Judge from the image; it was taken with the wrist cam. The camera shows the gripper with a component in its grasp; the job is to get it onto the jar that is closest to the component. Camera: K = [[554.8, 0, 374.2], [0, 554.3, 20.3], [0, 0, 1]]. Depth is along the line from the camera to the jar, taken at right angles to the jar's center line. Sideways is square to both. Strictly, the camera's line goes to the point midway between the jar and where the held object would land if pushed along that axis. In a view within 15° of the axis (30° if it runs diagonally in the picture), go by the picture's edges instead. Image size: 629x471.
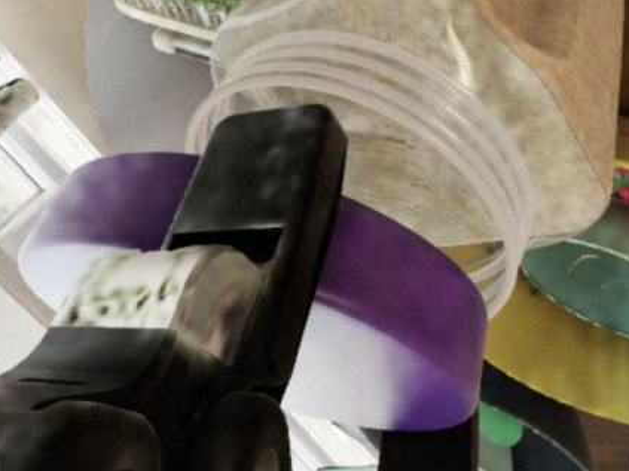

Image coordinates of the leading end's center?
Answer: [268, 274]
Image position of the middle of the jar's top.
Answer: [333, 225]
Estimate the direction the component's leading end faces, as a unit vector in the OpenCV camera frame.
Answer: [0.23, -0.68, 0.70]
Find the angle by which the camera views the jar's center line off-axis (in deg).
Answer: 59 degrees
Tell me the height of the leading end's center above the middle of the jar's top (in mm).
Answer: 17.6 mm
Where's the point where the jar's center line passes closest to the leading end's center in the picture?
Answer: [299, 289]
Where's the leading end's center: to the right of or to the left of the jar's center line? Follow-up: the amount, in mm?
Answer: Left, 7.4 mm
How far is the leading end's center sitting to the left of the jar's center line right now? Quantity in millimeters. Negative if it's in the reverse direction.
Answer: 7.4
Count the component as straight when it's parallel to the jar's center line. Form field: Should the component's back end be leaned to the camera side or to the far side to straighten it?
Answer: The back end should be leaned 7° to the camera side.
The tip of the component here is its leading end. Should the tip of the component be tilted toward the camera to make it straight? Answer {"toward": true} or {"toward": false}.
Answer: {"toward": false}
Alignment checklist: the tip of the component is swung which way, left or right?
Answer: left
